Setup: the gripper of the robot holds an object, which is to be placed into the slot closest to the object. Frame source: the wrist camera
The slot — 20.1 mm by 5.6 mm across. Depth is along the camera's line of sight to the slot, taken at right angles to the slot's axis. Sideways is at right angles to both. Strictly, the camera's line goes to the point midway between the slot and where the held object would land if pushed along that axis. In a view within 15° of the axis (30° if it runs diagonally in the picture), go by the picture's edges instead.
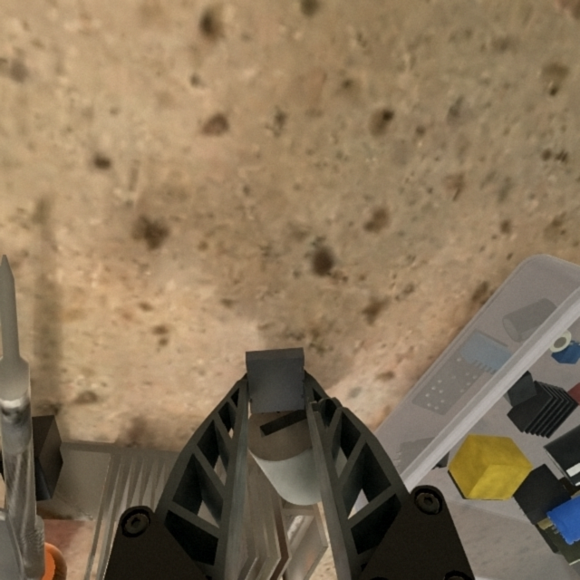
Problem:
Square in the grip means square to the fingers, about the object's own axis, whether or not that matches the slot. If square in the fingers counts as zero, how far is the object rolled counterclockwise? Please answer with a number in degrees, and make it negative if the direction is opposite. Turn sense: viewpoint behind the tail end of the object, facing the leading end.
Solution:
1
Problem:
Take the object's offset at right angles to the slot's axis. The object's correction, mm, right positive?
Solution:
0.9 mm
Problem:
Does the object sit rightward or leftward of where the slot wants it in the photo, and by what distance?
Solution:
Leftward, 0.9 mm
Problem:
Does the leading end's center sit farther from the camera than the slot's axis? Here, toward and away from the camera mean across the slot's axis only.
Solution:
Yes
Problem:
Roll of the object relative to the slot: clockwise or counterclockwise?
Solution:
Clockwise
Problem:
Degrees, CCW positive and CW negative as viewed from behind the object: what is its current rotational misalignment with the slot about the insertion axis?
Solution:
-6°
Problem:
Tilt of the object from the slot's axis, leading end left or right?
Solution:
Left
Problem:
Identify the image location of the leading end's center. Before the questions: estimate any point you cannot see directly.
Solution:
[277, 412]
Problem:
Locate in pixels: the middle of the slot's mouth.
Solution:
[285, 421]
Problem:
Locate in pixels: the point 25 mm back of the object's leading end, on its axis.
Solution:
[274, 361]
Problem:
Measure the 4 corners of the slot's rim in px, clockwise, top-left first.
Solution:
[259, 426], [308, 405], [312, 416], [261, 438]
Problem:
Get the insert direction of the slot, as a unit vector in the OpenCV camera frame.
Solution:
[0.36, 0.78, 0.52]
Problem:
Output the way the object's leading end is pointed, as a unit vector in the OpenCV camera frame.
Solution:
[0.02, 0.84, 0.54]
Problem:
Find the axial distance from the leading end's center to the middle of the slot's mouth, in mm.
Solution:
3.2 mm
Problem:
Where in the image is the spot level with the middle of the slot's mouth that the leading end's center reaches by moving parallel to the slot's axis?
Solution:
[280, 417]
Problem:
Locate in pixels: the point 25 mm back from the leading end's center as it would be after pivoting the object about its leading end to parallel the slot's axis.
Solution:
[249, 365]
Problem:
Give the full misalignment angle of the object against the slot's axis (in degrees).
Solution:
20°
